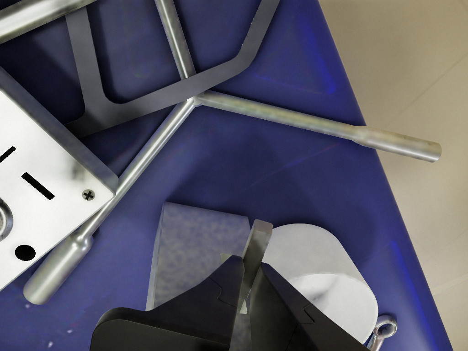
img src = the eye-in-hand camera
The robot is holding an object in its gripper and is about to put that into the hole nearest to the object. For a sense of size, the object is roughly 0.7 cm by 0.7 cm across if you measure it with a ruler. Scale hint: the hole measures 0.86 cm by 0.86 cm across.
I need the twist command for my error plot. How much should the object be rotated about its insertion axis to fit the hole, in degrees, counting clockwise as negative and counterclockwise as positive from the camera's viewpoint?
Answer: 11°
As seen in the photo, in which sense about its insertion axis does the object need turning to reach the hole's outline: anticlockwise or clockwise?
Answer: anticlockwise
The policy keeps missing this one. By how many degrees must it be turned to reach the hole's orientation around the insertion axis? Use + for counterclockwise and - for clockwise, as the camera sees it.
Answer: 11°
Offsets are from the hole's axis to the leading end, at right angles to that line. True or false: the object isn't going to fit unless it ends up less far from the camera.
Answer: True
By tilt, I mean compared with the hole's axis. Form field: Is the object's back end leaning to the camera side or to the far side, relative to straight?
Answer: The back end leans 4° to the camera side.
